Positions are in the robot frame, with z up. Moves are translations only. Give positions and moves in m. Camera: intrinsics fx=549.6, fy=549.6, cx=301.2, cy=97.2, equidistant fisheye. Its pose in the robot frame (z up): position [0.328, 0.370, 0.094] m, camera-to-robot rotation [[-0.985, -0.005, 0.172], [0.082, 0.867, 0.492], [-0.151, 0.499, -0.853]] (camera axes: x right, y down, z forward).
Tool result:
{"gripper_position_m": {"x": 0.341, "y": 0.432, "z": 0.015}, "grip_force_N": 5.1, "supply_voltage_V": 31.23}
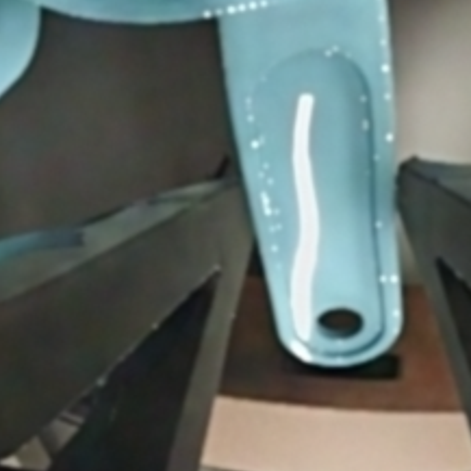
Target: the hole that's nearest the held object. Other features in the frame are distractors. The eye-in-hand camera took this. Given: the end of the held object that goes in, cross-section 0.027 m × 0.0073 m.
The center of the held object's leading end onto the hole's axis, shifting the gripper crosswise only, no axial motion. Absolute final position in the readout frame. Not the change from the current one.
{"x": 0.341, "y": 0.432, "z": 0.013}
